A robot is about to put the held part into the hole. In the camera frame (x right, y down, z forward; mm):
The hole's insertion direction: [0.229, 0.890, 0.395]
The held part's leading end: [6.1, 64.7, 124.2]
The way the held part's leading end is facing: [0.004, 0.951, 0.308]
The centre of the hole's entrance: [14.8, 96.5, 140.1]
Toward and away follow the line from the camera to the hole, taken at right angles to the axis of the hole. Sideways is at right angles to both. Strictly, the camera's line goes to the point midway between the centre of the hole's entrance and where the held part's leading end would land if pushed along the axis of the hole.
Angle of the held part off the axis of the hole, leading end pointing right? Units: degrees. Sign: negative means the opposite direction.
-13.9
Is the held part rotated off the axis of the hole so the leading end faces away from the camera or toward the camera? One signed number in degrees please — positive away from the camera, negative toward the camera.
-3.2
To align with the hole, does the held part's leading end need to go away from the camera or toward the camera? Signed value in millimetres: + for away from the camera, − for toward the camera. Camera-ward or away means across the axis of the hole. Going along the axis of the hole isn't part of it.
2
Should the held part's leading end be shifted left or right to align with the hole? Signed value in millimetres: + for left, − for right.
-1
